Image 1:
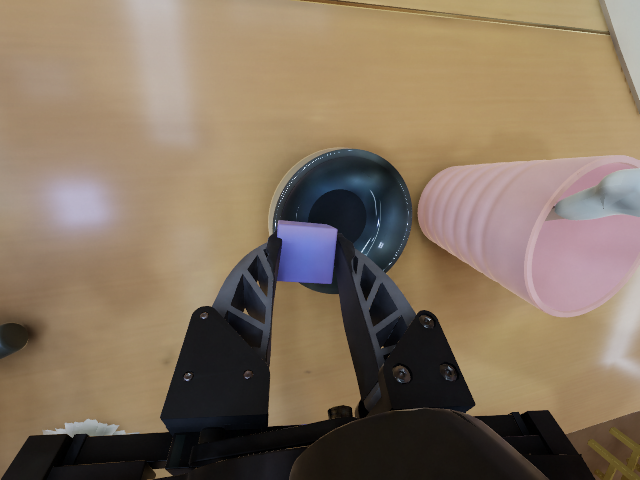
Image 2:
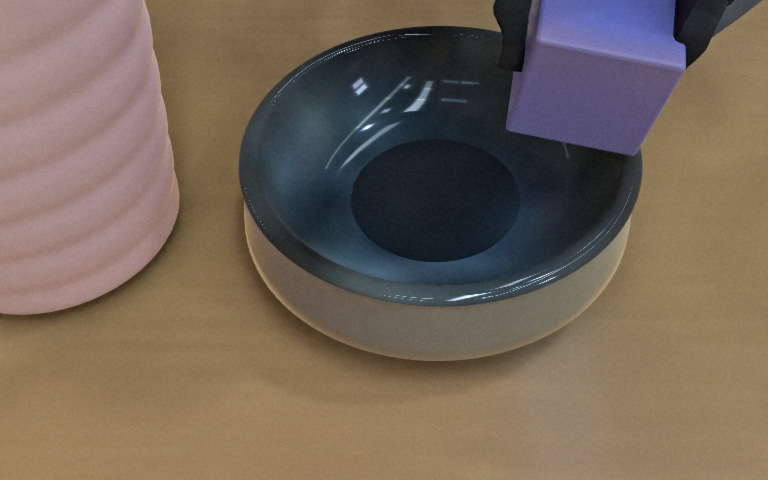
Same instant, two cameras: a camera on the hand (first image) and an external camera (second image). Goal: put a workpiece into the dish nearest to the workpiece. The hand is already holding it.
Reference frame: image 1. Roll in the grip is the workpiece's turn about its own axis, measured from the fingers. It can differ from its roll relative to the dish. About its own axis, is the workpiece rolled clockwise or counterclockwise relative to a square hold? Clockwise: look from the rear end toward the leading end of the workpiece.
Clockwise
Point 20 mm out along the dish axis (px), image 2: (441, 70)
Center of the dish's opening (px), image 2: (437, 139)
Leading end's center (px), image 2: (573, 98)
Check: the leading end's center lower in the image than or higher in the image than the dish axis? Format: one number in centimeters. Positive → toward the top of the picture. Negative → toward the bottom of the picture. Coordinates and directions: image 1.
-0.82
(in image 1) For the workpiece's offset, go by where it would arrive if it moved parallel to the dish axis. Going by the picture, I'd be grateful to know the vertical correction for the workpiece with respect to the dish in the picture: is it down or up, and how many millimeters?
Up, 8.2 mm
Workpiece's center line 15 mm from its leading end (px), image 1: (303, 250)
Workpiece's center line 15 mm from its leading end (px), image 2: (593, 51)
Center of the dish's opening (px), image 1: (347, 226)
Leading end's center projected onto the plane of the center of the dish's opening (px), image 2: (568, 121)
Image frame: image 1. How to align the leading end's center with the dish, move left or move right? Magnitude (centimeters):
3.14 cm right
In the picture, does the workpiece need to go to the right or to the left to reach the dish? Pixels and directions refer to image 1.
It needs to go to the right.
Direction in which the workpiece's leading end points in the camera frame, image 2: [-0.08, 0.52, 0.85]
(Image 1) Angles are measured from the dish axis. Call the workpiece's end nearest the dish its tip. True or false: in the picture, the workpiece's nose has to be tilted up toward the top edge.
True
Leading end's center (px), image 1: (301, 246)
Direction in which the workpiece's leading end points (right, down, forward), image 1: [-0.15, -0.13, 0.98]
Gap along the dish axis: 0.69 cm
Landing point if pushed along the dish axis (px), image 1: (299, 242)
